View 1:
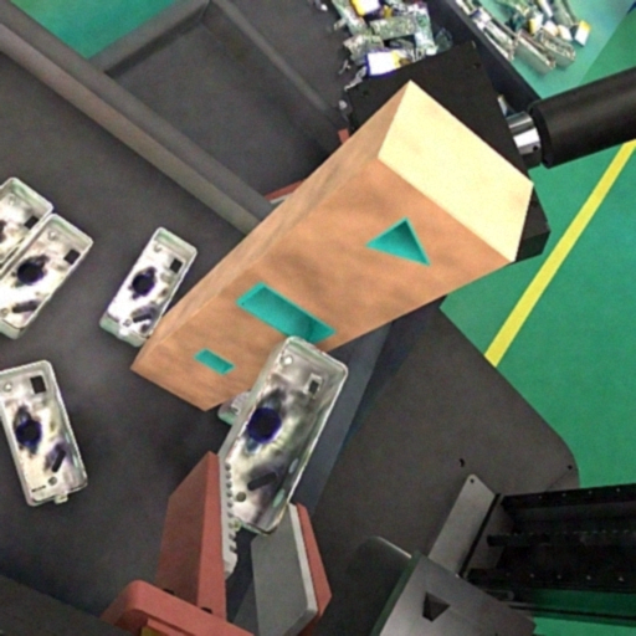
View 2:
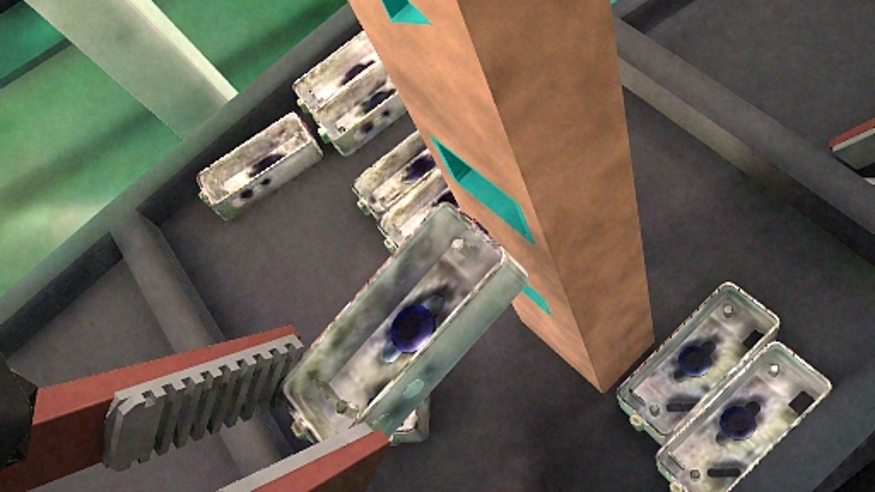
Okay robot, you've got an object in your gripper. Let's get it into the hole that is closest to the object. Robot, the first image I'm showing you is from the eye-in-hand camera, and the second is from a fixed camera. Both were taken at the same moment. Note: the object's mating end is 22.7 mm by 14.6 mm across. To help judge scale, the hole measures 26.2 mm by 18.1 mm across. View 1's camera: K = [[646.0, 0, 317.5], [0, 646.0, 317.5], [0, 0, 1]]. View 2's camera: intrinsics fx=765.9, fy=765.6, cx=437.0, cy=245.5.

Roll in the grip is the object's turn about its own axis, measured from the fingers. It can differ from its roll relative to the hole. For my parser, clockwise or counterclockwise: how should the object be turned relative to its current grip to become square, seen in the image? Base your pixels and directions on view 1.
clockwise
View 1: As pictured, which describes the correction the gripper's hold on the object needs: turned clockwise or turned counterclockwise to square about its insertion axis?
It needs to be turned clockwise.
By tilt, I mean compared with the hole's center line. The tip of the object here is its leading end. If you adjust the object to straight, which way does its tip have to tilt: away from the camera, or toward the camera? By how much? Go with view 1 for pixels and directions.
Away from the camera, 8 degrees
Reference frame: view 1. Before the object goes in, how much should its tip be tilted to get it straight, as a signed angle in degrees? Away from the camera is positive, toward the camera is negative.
+8°
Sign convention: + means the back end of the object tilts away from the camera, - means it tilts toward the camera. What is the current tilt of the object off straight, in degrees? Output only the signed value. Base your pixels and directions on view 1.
+8
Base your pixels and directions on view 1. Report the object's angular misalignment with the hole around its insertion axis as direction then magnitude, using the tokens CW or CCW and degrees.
CCW 6
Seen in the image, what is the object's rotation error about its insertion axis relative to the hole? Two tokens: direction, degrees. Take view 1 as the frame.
anticlockwise 6
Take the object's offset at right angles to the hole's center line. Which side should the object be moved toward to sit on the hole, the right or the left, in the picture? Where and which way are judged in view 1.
left
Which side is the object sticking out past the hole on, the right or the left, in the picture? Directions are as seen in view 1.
right
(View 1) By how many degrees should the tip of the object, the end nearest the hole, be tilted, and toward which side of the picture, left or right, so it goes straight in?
4° to the left
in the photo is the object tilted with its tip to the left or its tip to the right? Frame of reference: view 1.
right
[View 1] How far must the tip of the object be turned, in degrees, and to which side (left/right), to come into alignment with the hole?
4 degrees, left
